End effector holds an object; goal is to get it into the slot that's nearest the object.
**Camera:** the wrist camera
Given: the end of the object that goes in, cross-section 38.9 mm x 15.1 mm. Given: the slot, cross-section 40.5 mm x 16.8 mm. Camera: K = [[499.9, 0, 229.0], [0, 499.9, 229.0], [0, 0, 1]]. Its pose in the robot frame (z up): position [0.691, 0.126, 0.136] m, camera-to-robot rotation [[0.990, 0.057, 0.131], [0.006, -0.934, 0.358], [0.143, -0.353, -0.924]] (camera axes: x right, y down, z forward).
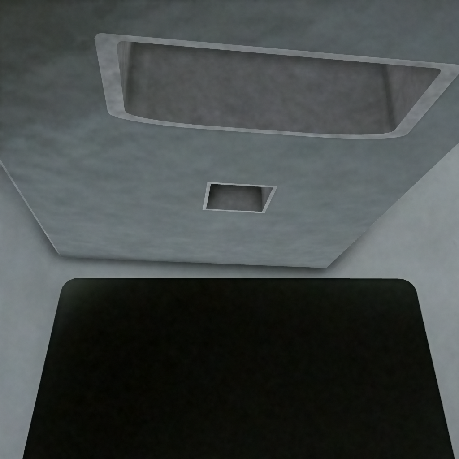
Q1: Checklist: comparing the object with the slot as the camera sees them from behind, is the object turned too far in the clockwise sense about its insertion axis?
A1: No
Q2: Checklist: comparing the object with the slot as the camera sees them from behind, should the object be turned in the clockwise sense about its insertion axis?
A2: Yes
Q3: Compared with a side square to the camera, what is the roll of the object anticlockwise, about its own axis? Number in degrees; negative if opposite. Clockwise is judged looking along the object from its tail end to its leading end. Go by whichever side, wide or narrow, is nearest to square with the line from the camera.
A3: 1
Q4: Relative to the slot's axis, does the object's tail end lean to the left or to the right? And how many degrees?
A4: 0°
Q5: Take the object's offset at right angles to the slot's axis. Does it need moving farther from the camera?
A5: No.
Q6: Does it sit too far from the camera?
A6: Yes.
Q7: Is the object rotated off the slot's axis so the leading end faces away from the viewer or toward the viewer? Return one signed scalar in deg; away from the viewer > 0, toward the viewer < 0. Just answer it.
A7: 13
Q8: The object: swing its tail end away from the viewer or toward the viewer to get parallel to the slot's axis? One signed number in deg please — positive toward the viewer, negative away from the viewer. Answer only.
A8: -13
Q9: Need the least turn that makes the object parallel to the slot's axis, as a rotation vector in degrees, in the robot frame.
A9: [13, 0, 2]
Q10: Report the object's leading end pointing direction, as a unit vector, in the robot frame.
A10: [0.04, 0.97, -0.23]
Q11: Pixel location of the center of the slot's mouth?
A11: (271, 96)
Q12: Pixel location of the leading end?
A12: (237, 305)
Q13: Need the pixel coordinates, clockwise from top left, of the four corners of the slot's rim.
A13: (115, 39), (443, 69), (388, 138), (125, 119)
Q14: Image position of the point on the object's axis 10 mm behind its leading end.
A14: (237, 387)
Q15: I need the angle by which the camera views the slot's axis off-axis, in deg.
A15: 54
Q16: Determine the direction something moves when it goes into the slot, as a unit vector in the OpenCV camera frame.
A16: [0.01, -0.93, 0.36]
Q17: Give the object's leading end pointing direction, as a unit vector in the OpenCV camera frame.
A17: [0.01, -0.83, 0.56]
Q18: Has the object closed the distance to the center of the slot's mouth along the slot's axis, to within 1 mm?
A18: No
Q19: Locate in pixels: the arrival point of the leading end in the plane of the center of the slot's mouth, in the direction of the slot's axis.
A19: (237, 107)
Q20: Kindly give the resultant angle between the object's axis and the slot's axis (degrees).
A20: 13
